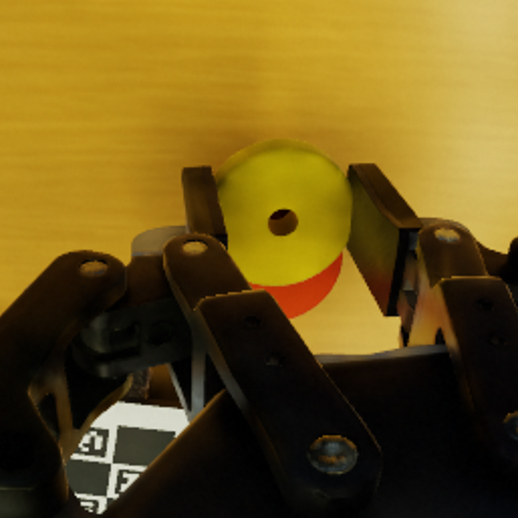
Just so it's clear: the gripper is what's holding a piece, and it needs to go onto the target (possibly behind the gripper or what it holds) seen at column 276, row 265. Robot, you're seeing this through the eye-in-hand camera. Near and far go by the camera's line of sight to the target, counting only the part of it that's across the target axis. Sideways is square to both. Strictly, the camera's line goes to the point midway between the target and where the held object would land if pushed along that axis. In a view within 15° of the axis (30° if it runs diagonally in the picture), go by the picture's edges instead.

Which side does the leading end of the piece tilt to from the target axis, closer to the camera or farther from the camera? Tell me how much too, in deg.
Closer, 4 degrees
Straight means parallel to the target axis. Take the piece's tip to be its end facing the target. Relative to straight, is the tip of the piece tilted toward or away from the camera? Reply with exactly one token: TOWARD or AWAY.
TOWARD
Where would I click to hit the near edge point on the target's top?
(253, 205)
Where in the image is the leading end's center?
(276, 206)
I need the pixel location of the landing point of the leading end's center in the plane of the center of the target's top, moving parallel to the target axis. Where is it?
(273, 200)
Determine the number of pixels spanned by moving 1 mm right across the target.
3.7
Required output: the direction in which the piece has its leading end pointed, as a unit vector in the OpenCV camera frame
[-0.02, -0.39, 0.92]
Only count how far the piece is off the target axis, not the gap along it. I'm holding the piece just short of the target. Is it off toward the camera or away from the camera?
It's off toward the camera.
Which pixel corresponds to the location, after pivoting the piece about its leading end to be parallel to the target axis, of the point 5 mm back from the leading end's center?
(279, 214)
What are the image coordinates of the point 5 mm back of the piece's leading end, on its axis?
(279, 215)
